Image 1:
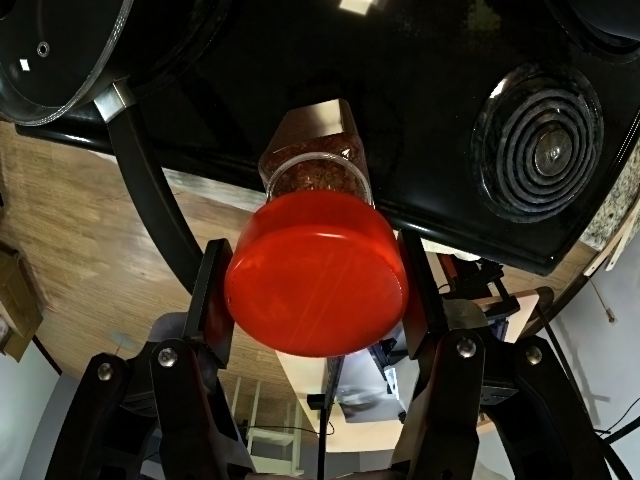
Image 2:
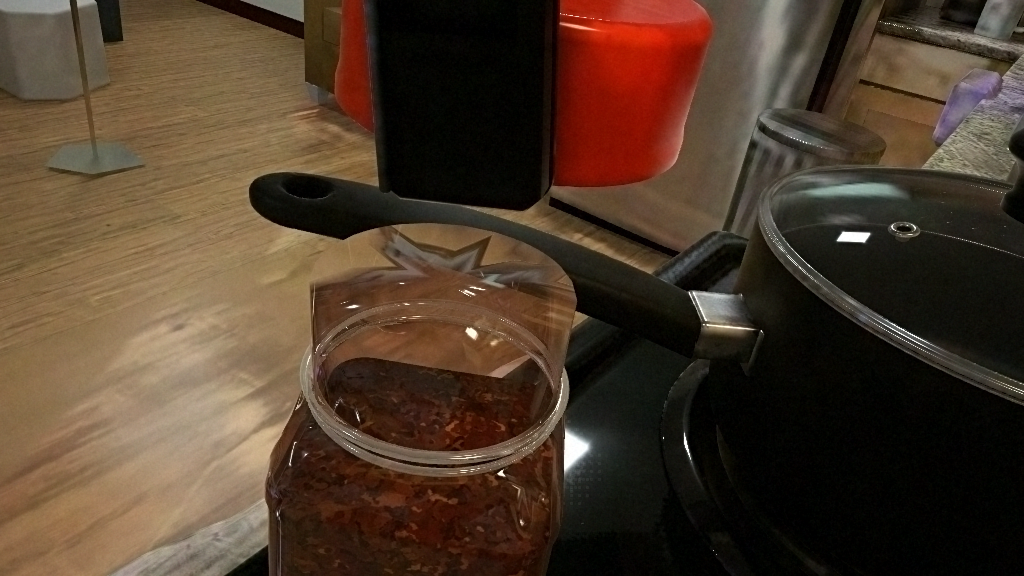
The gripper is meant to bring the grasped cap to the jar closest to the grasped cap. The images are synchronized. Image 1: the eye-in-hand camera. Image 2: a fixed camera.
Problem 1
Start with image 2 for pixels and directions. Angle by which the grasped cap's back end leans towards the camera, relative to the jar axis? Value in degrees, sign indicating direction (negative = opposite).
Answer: 1
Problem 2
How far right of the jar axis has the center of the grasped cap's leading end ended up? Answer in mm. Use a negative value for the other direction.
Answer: 7
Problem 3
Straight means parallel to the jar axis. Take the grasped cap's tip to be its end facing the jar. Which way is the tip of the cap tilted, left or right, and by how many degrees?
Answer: Left, 2 degrees
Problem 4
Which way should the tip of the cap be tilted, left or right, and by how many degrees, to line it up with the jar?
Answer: Right, 2 degrees
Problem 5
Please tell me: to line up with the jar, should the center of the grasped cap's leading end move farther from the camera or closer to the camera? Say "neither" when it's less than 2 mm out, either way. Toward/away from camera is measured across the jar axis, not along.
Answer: farther
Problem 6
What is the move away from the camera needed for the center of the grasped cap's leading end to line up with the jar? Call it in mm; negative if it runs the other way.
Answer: 4
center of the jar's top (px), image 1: [316, 225]
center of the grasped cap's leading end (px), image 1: [316, 262]
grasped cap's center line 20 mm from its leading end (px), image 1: [314, 305]
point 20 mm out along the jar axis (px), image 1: [314, 253]
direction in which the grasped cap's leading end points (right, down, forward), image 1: [0.02, -0.57, 0.82]
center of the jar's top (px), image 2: [446, 280]
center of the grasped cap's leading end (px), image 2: [509, 114]
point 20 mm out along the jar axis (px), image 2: [457, 183]
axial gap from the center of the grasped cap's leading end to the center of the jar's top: 35 mm
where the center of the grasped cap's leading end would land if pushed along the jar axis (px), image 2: [484, 295]
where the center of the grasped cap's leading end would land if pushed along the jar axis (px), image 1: [319, 210]
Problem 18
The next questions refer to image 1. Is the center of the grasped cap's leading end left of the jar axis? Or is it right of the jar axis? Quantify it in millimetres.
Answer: right, 1 mm
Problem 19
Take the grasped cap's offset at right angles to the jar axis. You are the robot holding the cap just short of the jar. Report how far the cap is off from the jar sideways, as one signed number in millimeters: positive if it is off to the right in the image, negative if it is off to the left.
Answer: +1 mm
